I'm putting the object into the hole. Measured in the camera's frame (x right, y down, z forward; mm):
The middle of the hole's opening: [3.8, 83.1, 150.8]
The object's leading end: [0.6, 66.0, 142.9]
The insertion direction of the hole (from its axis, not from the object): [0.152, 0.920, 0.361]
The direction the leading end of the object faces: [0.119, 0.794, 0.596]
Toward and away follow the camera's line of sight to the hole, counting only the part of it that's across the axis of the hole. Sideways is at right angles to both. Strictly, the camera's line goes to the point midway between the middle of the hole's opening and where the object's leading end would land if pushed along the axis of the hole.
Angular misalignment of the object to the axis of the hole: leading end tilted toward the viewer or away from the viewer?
away

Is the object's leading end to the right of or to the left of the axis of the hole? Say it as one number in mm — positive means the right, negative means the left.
-0.4

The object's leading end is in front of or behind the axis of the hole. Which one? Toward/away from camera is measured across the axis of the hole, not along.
in front
